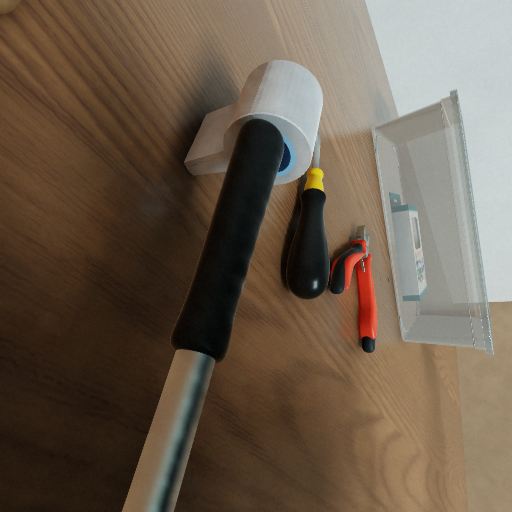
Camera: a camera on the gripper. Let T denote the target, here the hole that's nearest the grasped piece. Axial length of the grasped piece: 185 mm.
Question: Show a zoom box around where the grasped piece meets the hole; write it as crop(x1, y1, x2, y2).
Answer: crop(60, 30, 350, 320)
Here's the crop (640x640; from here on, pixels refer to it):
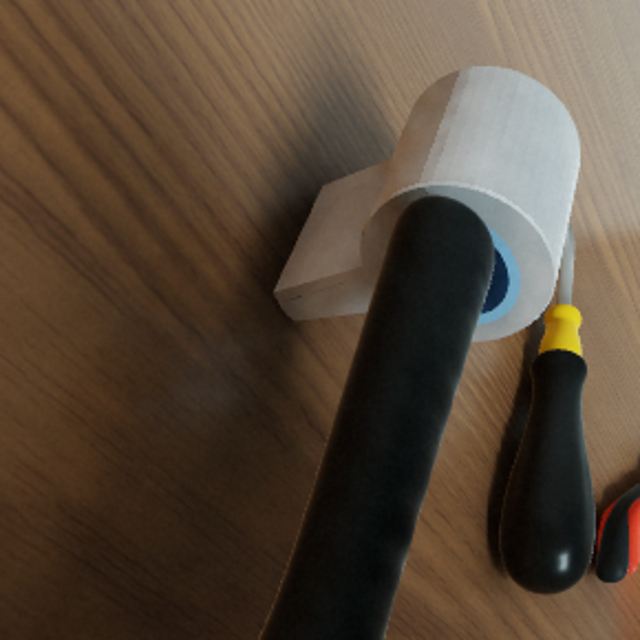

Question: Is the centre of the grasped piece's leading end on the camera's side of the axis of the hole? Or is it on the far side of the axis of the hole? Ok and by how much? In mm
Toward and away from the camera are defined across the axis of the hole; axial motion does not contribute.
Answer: Camera's side, 8 mm

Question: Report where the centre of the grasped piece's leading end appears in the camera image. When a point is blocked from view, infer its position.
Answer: [449, 231]

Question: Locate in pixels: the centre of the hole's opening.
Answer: [455, 271]

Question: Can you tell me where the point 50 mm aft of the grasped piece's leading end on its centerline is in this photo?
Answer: [374, 475]

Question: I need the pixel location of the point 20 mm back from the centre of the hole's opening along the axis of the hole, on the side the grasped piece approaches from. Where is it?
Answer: [431, 353]

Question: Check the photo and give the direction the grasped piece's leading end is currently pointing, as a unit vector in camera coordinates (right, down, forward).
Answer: [0.22, -0.84, 0.50]

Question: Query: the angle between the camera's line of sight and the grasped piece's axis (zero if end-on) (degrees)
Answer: 42°

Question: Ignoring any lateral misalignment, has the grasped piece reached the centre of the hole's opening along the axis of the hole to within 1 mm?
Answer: Yes

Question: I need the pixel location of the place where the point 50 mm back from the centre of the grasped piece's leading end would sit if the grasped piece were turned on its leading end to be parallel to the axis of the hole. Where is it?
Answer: [373, 470]

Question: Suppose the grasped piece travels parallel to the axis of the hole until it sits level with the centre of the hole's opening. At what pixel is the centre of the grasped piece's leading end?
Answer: [450, 229]

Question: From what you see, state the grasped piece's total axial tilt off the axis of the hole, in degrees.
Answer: 1°
